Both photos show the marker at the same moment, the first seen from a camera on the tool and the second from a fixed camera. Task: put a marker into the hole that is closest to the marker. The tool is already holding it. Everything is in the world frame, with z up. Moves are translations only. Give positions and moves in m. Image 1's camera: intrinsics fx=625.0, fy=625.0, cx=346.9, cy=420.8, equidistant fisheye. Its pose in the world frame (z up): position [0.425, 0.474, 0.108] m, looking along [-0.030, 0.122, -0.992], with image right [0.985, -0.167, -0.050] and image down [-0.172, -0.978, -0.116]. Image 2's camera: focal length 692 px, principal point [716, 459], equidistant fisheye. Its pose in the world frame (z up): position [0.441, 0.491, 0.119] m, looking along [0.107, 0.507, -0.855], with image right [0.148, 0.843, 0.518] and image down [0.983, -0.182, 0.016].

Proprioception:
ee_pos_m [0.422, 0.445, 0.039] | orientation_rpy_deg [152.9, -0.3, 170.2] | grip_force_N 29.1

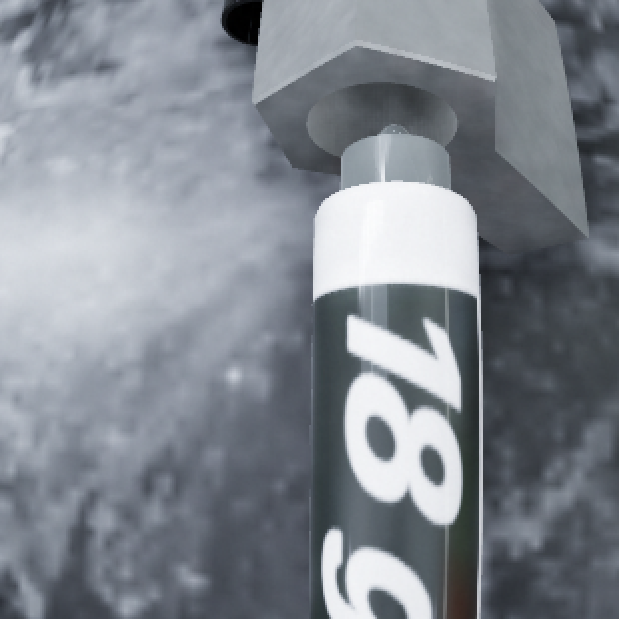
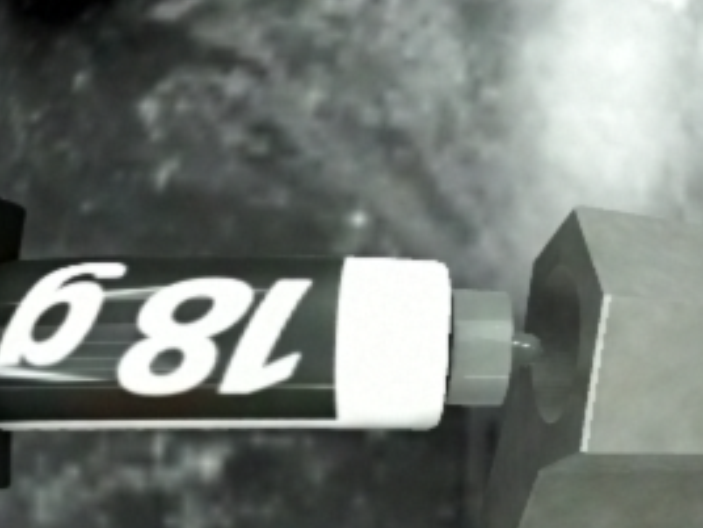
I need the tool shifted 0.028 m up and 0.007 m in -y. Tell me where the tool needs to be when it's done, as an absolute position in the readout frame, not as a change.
[0.422, 0.438, 0.067]
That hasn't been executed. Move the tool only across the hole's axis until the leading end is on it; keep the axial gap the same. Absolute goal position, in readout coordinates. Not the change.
[0.421, 0.445, 0.035]
